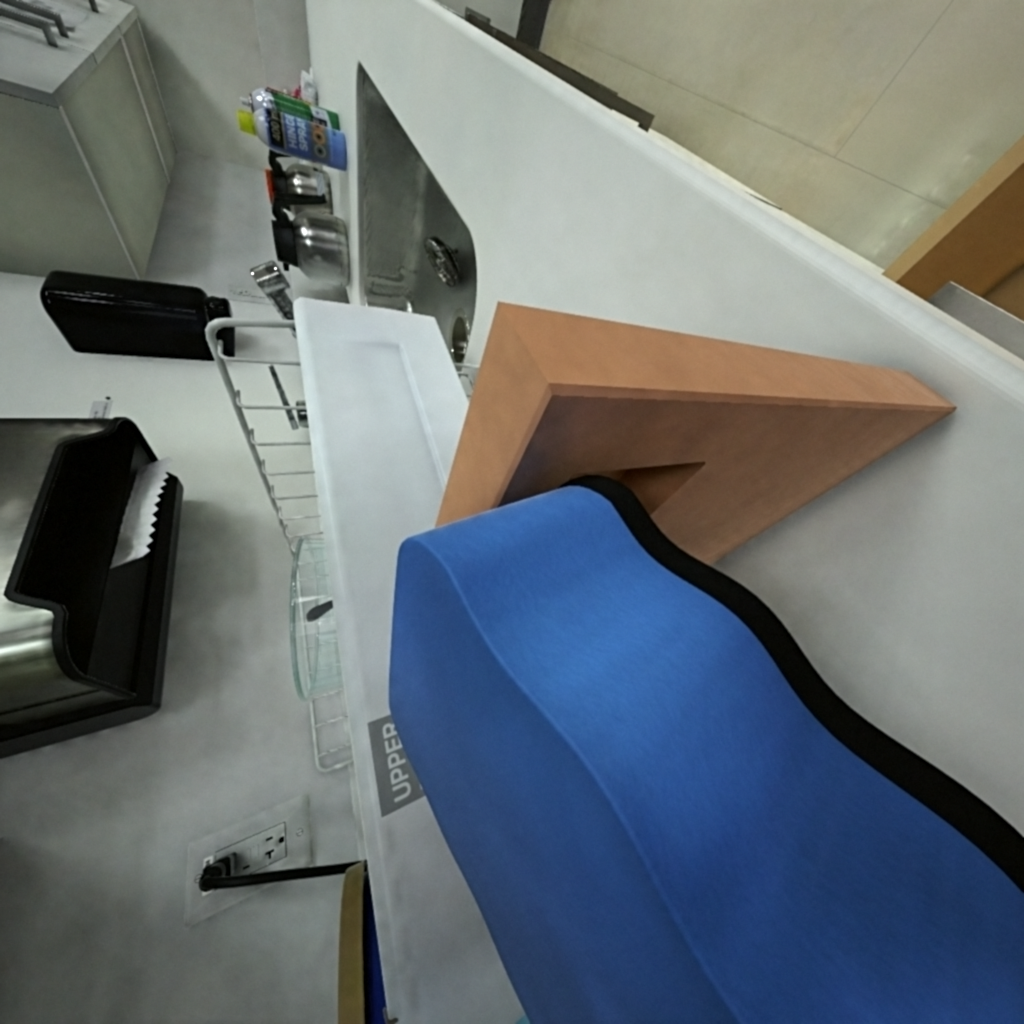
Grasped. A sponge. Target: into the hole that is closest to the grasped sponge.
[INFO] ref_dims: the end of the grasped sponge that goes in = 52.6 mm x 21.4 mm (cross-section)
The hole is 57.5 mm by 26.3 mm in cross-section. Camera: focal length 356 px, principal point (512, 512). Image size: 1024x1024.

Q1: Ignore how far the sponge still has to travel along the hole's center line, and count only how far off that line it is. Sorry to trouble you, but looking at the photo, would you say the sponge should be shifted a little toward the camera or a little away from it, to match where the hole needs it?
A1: away

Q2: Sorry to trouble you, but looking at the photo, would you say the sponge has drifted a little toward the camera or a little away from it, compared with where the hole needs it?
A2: toward

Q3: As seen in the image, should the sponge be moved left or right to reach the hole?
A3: Right

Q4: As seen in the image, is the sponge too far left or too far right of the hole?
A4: Too far left

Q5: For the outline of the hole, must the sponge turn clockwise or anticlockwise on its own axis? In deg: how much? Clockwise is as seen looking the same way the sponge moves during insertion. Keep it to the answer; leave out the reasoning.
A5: anticlockwise, 1 degree

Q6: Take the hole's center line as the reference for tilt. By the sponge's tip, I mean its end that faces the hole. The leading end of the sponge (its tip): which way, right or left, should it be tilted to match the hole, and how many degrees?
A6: Right, 16°

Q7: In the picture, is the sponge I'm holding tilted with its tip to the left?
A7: Yes

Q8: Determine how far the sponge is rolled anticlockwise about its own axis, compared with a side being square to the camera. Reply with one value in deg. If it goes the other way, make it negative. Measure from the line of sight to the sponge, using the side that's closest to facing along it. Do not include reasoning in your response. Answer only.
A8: -23

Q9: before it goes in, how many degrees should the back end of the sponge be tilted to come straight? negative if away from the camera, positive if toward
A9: -2°

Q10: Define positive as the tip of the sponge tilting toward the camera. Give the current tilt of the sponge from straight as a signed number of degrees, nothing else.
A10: -2
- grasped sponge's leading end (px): (461, 610)
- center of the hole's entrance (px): (561, 562)
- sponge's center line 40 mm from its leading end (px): (692, 959)
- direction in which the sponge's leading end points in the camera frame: [-0.59, -0.66, 0.46]
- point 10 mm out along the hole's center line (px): (583, 609)
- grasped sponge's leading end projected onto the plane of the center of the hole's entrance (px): (448, 568)
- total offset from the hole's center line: 26.2 mm
